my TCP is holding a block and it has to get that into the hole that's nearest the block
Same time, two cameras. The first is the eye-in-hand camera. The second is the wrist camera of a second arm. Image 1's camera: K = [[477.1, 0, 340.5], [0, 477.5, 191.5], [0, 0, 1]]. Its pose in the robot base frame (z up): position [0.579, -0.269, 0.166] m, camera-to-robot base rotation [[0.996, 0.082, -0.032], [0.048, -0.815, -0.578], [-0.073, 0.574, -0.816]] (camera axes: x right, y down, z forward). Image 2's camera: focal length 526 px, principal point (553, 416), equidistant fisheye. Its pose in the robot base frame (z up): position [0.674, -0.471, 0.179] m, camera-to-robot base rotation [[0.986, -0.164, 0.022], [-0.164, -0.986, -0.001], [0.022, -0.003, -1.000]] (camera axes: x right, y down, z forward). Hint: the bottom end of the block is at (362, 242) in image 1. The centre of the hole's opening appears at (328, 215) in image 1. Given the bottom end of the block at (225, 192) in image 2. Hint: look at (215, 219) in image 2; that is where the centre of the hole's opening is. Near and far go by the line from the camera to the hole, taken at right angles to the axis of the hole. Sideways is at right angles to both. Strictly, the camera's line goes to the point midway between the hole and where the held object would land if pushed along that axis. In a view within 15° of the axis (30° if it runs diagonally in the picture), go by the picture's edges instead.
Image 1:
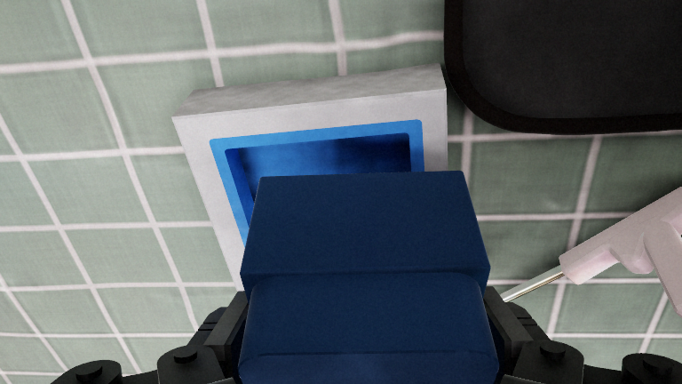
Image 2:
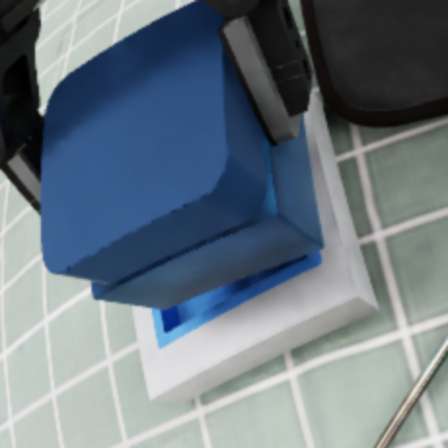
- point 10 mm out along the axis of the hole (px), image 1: (325, 232)
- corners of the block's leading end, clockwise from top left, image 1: (258, 175), (464, 169), (444, 294), (284, 298)
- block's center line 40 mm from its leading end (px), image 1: (365, 344)
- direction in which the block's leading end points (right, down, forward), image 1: [0.01, -0.66, 0.75]
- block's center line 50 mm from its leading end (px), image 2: (141, 139)
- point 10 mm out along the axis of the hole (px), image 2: (200, 209)
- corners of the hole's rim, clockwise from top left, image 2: (145, 191), (276, 113), (308, 257), (164, 334)
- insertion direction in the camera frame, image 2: [-0.02, 0.00, 1.00]
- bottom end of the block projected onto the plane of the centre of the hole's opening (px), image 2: (245, 207)
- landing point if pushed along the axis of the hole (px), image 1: (363, 217)

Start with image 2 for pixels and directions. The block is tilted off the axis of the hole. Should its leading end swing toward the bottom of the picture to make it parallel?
yes

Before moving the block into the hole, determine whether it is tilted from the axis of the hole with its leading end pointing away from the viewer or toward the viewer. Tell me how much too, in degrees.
away, 7°

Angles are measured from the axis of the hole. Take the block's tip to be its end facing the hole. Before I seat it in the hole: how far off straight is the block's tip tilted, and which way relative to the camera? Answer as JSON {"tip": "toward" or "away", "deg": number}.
{"tip": "away", "deg": 7}

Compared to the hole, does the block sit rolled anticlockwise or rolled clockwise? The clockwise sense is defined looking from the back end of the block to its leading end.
clockwise

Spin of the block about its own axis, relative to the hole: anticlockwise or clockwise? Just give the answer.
clockwise

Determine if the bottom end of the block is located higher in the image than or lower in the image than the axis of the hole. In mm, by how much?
higher, 9.4 mm

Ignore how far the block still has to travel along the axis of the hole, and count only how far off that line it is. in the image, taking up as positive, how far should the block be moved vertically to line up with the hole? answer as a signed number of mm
-9.4 mm

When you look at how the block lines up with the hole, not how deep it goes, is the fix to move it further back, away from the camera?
Yes

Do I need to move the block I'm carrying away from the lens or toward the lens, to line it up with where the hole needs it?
I need to move it away from the lens.
